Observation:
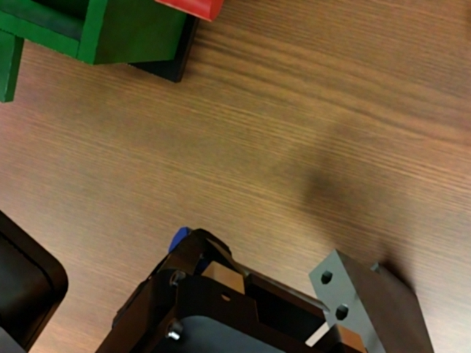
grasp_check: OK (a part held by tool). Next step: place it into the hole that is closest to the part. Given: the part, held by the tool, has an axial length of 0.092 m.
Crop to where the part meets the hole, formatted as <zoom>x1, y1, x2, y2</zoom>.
<zoom>300, 253, 400, 353</zoom>
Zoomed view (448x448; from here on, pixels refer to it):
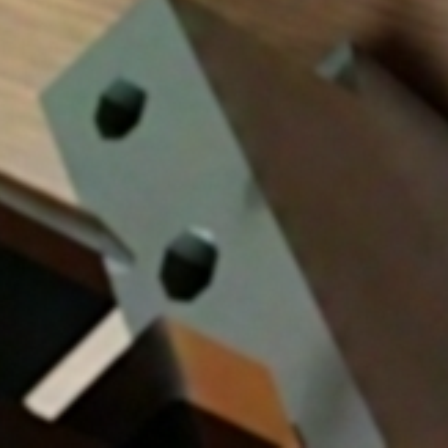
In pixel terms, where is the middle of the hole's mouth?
(188, 265)
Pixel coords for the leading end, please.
(129, 263)
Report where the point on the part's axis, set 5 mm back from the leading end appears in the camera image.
(97, 248)
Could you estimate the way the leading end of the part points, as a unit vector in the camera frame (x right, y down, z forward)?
[0.81, 0.44, 0.38]
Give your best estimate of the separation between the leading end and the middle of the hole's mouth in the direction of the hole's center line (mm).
12.3 mm
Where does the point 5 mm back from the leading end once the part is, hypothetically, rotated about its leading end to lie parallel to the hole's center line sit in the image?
(99, 247)
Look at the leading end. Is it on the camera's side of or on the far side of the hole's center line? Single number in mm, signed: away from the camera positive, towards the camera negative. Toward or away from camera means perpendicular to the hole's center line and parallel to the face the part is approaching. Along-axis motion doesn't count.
-4.3
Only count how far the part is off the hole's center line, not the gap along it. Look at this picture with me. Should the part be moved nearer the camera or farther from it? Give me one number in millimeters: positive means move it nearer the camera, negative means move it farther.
-4.3 mm
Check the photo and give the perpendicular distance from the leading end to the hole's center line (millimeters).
5.1 mm
